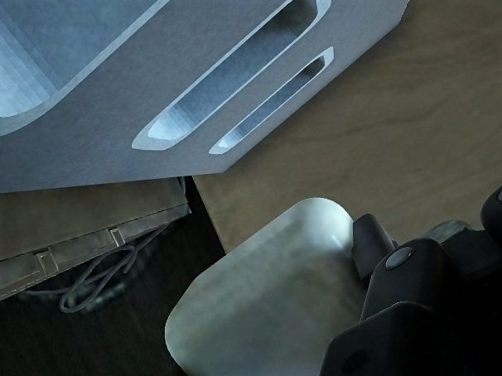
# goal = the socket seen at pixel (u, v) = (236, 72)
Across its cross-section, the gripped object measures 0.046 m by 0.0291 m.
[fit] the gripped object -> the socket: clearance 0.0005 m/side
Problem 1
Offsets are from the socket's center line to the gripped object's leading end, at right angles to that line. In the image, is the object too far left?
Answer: Yes
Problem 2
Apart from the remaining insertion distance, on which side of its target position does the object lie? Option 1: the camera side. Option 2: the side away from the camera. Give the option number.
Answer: 1
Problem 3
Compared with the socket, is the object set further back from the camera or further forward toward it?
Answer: Further forward
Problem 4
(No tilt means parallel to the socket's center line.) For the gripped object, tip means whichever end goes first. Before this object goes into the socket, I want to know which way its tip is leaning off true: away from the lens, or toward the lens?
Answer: Toward the lens
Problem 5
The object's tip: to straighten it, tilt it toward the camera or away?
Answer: Away, by 8°.
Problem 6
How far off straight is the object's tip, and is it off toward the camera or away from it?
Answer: 8°, toward the camera
